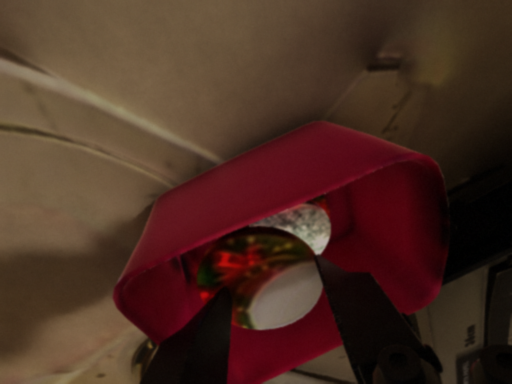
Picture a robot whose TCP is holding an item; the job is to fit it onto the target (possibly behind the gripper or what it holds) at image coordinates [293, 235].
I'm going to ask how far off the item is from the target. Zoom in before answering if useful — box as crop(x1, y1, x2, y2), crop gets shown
crop(120, 90, 400, 370)
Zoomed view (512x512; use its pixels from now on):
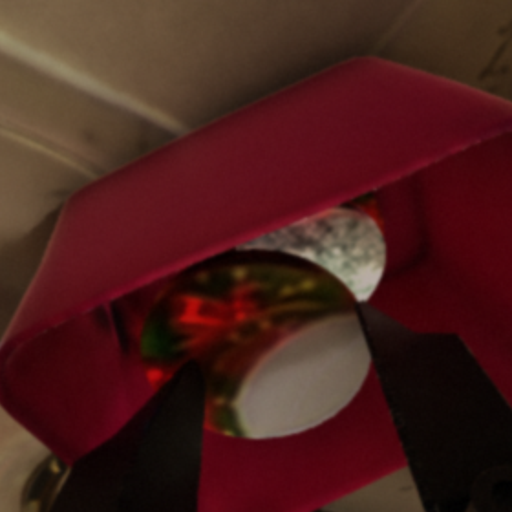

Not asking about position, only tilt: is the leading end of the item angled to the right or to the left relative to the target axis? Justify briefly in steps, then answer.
Leading end at (255, 346)
10 mm back along its center line: (255, 378)
If it were straight, that would be at (264, 382)
The difference has a component of 7.5 px to the left
At about 4.64 px/mm, that's 7.5 / 4.64 = 1.6 mm
Its tail end leans asin(1.6 / 10) = 9° that way, so its leading end points to the right
So: right

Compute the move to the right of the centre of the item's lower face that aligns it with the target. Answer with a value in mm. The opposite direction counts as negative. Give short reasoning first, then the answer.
Leading end at (255, 346), target at (317, 266)
Gap along the axis ≈ 28.1 mm
Pushed straight on, it lands at (235, 270)
Its miss has a component of 78.1 px to the left
Scale that way ≈ 3.46 px/mm
Offset = 78.1 / 3.46 = 22.6 mm
So: 22.6

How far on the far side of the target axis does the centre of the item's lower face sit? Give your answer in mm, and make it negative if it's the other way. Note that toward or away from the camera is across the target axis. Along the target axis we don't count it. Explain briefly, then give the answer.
Leading end at (255, 346), target at (317, 266)
Gap along the axis ≈ 28.1 mm
Pushed straight on, it lands at (235, 270)
Its miss has a component of 25.1 px nearer to the camera
Scale that way ≈ 2.63 px/mm
Offset = 25.1 / 2.63 = 9.5 mm
So: -9.5

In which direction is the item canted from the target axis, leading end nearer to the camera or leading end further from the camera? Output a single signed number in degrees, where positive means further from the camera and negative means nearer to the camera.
10

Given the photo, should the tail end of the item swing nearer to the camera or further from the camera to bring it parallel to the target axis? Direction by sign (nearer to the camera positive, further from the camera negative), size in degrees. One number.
-10

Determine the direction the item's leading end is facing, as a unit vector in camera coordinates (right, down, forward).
[0.02, -0.39, 0.92]

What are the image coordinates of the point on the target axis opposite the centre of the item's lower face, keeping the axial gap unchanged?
(353, 337)
